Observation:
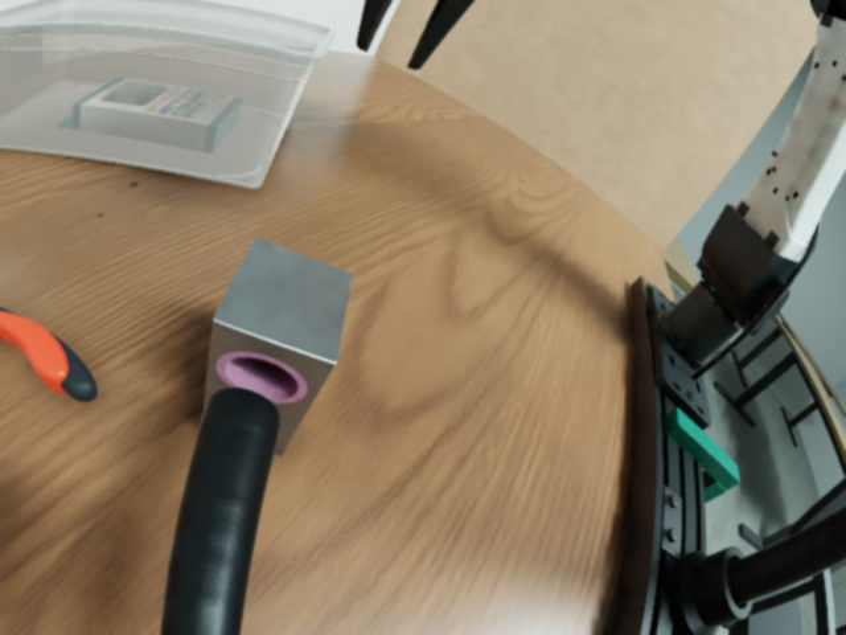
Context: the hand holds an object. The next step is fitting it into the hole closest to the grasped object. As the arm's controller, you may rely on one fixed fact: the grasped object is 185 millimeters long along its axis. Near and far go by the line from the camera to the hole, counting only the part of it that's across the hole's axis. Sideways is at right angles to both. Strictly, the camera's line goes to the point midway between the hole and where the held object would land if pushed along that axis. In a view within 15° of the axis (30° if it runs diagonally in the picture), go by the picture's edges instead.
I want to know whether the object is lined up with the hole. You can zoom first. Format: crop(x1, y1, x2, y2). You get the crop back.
crop(30, 205, 460, 635)
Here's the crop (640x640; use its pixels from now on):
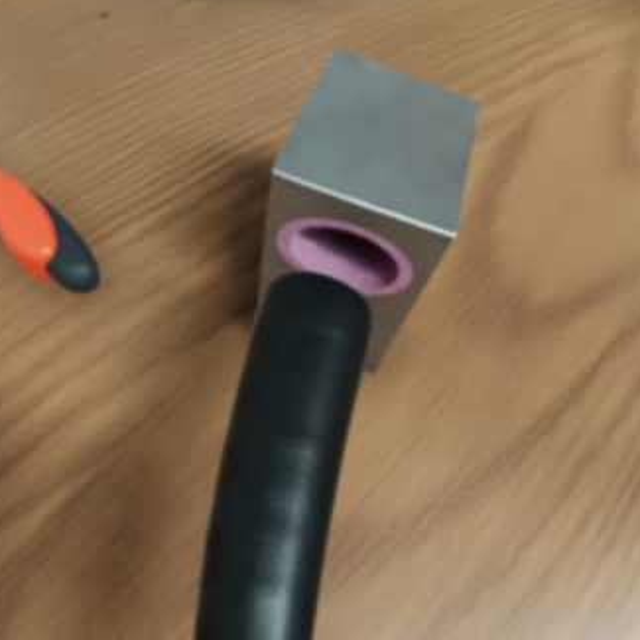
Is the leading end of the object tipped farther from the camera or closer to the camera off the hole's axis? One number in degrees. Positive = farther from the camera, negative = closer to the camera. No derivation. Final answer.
1
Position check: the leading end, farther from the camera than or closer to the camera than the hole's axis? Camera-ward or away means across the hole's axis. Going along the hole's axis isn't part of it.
Closer
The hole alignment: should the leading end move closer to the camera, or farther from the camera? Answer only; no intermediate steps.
Farther
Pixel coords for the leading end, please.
[324, 290]
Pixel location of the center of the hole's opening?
[343, 259]
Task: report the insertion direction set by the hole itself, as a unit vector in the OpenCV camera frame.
[-0.02, -0.71, 0.71]
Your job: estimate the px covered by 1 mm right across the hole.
5.4
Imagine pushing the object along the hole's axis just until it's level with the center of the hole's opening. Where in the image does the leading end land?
[337, 247]
